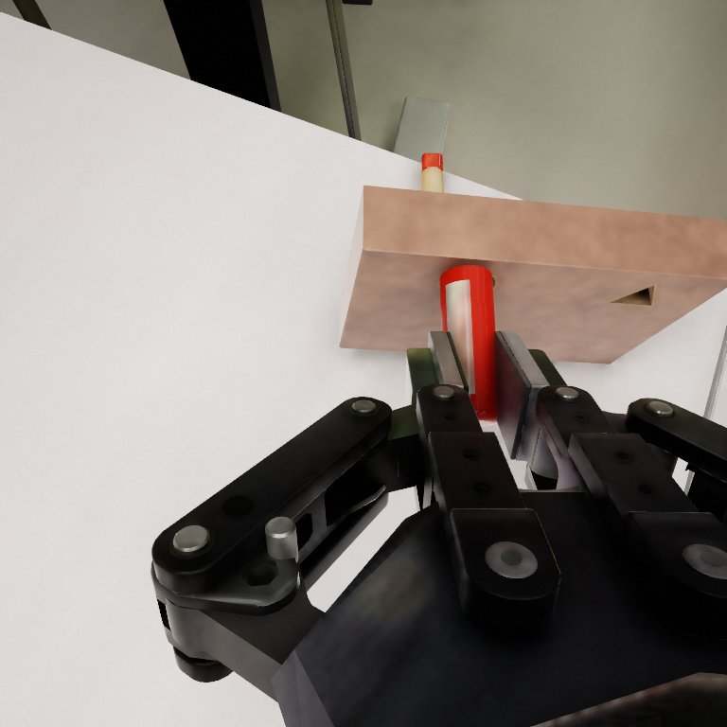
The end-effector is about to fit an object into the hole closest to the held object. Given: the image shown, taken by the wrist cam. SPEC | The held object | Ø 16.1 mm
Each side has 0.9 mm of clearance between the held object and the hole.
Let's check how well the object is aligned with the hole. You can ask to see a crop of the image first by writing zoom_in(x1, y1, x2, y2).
zoom_in(320, 190, 570, 440)
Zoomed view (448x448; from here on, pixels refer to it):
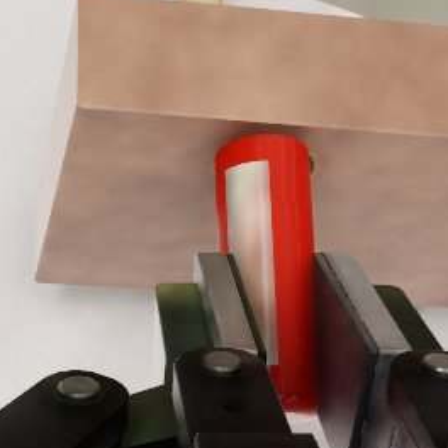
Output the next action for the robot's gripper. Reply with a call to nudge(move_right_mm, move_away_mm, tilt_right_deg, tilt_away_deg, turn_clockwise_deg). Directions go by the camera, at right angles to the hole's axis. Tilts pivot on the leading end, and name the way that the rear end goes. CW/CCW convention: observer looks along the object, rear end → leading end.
nudge(0.3, 8.7, 1, -4, 0)
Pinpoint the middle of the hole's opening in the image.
(264, 170)
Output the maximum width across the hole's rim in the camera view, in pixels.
100 px
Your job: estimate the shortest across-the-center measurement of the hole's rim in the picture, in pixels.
47 px
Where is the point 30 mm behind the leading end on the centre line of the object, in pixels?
(269, 319)
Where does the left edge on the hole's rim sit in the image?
(214, 174)
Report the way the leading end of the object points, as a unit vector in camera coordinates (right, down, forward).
[0.01, -0.96, 0.29]
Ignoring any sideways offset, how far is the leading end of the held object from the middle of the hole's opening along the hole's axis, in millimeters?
1.7 mm
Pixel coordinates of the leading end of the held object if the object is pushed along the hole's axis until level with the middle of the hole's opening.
(260, 146)
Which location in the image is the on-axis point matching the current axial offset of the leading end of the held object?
(264, 178)
